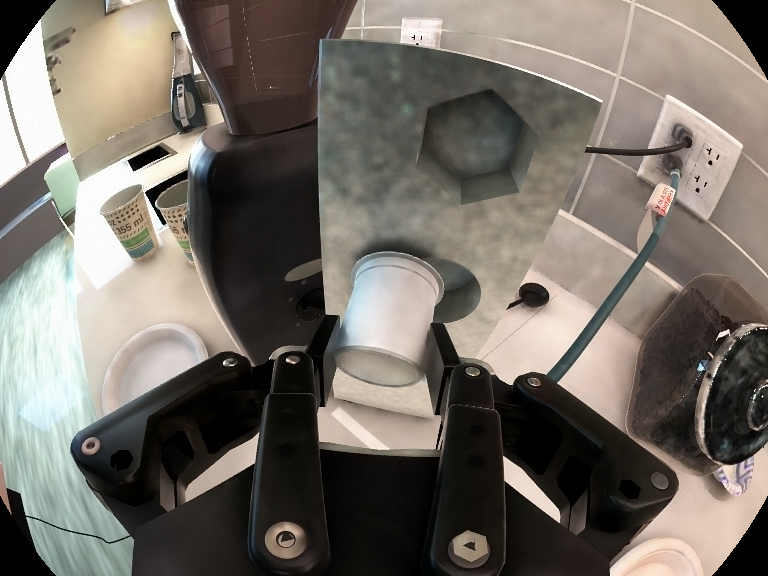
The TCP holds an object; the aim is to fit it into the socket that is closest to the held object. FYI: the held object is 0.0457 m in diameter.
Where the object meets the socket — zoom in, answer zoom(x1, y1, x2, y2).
zoom(260, 170, 500, 410)
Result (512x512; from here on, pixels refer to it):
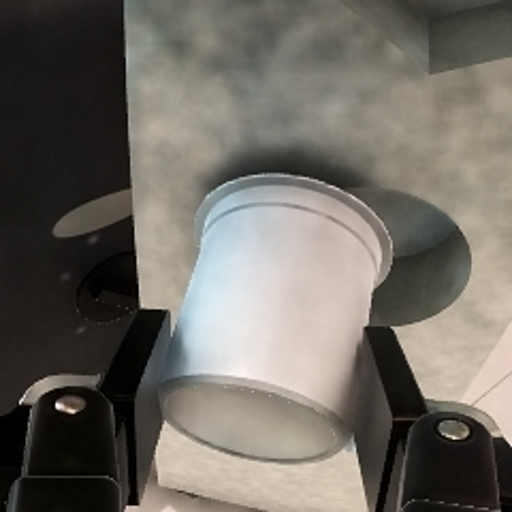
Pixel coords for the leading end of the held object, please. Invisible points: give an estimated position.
(292, 243)
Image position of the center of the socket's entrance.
(371, 264)
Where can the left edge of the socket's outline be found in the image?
(273, 247)
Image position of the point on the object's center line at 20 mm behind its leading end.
(275, 316)
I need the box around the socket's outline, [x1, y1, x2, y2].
[273, 187, 471, 327]
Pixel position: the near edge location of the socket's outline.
(389, 189)
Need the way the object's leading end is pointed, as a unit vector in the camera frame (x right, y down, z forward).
[0.20, -0.77, 0.61]
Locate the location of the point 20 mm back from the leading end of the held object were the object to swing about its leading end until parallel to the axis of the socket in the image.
(276, 310)
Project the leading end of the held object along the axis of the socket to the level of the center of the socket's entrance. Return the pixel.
(293, 238)
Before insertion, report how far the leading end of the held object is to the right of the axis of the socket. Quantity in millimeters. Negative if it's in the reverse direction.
-18.8
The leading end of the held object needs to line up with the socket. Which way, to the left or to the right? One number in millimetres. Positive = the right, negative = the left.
+18.8
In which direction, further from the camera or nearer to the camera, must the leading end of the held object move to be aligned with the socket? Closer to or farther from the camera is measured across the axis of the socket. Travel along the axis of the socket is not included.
further
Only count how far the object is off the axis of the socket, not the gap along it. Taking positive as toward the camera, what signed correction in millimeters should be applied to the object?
-4.2 mm
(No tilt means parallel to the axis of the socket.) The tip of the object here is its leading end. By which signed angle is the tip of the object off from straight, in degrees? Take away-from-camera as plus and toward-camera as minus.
-5.8°
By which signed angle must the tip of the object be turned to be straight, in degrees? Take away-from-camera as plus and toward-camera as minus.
+5.8°
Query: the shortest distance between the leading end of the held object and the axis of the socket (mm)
19.3 mm
